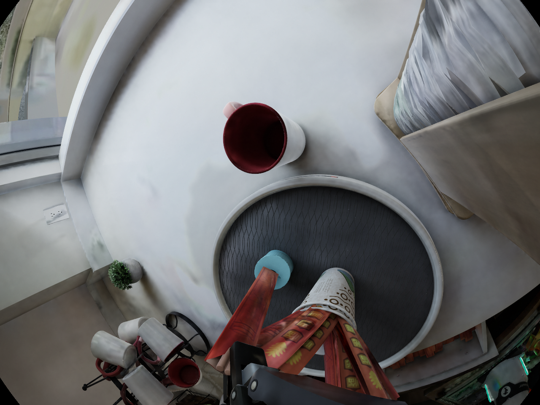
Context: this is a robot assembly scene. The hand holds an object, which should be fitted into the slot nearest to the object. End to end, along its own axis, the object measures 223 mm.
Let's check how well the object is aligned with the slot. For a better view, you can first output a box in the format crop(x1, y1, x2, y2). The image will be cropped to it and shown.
crop(210, 220, 310, 320)
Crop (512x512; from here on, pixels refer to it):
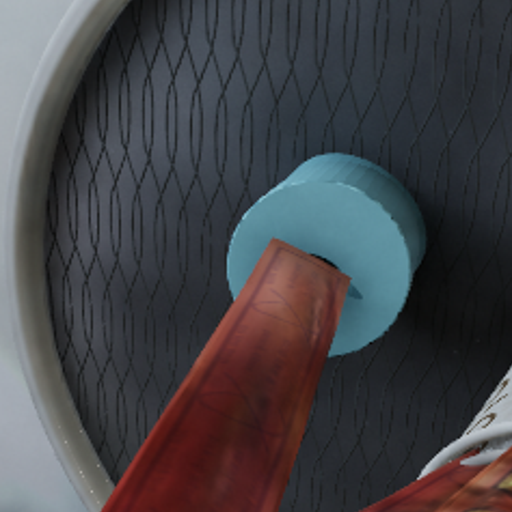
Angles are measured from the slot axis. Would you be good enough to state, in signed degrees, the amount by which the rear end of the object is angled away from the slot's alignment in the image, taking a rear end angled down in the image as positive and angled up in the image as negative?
+5°
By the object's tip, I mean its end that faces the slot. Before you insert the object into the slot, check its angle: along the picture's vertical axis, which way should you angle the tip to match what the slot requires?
Down
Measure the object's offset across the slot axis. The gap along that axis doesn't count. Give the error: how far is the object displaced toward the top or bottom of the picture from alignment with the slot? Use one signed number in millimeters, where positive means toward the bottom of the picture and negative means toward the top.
-4.5 mm
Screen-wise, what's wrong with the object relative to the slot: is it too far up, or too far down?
It's too far up on the screen.
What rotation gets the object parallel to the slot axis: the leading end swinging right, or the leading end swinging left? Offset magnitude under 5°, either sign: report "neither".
neither
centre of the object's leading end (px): (312, 256)
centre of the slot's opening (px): (317, 270)
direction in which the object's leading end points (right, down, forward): [0.12, 0.03, 0.99]
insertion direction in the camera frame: [0.15, 0.11, 0.98]
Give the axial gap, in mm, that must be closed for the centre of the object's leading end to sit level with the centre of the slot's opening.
Hard to tell from nearly end-on: probably 0 to 28 mm. A side view would settle it.
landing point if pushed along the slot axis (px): (313, 255)
